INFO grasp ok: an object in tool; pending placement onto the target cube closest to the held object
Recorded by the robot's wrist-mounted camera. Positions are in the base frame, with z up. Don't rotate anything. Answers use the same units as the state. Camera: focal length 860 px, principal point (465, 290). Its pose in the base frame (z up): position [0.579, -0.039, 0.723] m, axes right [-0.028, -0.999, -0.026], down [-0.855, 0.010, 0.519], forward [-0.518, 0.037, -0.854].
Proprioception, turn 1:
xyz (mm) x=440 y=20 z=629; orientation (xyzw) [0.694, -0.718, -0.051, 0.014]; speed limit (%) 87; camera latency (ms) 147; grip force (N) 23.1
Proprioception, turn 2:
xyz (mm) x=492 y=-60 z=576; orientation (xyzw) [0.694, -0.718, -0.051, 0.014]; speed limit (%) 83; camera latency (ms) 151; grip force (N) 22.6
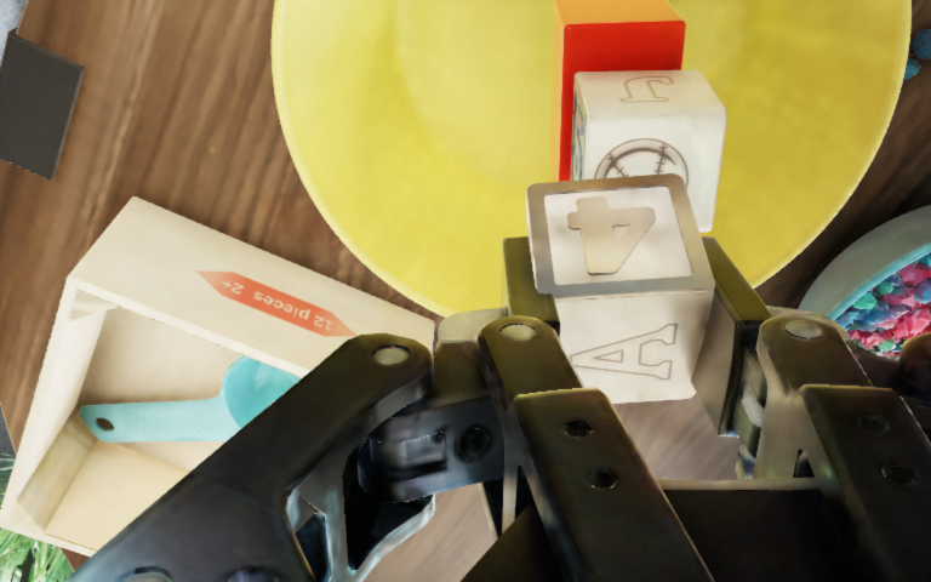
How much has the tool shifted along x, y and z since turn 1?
x=52 y=-80 z=-53
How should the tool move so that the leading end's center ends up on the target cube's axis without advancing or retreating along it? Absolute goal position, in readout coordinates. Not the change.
x=494 y=-74 z=576
